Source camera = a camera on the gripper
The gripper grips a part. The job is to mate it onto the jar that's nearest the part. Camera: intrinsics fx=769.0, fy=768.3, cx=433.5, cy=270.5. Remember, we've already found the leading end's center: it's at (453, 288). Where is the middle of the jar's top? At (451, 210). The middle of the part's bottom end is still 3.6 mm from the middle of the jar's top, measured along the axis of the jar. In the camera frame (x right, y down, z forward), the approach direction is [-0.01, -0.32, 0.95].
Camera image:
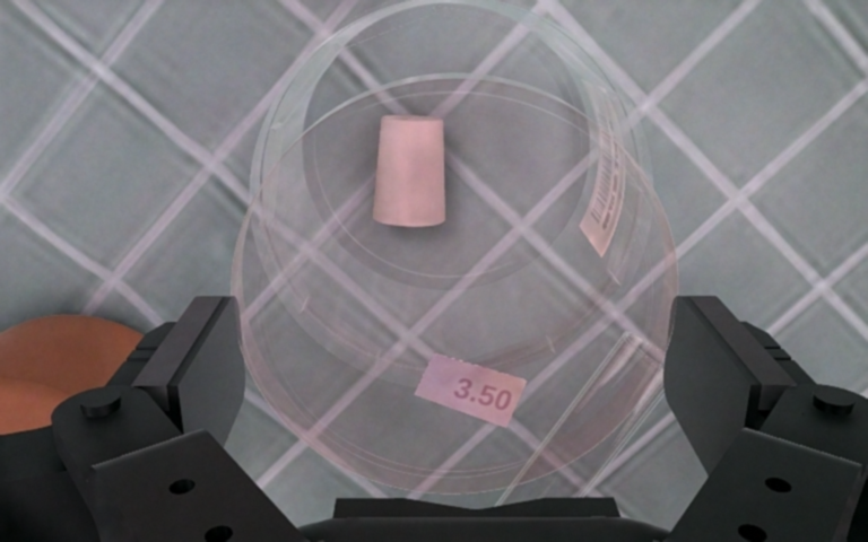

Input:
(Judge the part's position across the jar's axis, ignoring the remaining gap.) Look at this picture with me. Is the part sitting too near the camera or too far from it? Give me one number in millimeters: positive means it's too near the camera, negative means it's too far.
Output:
-14.9 mm

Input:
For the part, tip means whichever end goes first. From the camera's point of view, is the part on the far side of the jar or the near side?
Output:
The far side

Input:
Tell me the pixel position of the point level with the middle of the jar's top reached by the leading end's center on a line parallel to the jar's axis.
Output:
(452, 282)

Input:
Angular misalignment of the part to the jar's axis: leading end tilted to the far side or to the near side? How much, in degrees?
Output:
1 degree to the near side

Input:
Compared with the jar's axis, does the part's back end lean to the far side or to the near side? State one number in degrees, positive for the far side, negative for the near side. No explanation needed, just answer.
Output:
1

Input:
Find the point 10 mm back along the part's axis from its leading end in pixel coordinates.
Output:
(455, 308)
